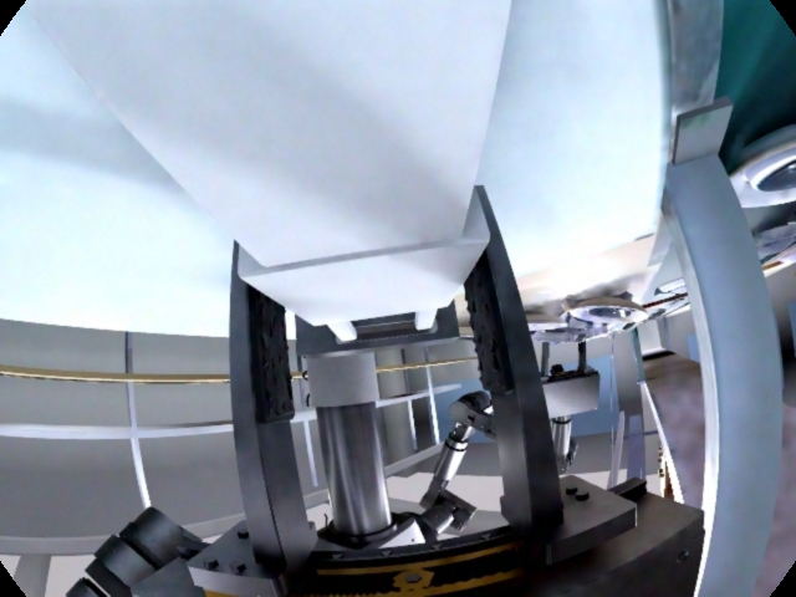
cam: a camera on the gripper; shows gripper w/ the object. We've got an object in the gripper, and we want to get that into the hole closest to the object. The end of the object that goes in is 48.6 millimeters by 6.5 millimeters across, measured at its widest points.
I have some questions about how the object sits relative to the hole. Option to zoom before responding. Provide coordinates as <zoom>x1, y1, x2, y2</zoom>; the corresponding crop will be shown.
<zoom>120, 0, 590, 470</zoom>
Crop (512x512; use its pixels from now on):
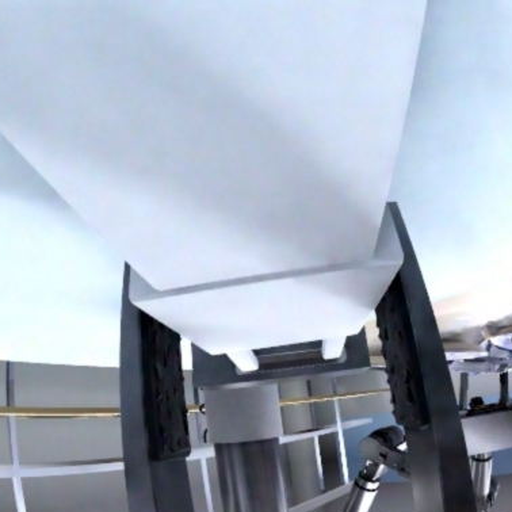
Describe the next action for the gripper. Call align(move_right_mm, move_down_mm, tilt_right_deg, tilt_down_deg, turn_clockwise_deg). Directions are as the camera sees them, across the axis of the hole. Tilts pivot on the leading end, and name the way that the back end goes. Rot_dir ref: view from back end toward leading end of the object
align(-0.3, -0.1, 1, 5, 2)
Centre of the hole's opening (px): [290, 360]
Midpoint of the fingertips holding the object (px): [263, 242]
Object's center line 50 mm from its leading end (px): [279, 327]
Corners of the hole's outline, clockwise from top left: [240, 358], [339, 347], [341, 361], [242, 373]
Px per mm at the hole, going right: 2.0
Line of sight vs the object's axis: 13°
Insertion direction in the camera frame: [0.03, 0.23, 0.97]
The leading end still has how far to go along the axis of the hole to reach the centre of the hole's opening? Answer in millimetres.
Unclear when looking along the axis: about 4 to 23 mm. A look from the side would help.
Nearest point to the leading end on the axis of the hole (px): [289, 358]
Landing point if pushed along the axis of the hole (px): [291, 360]
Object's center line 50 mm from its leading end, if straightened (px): [280, 338]
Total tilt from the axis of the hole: 5°
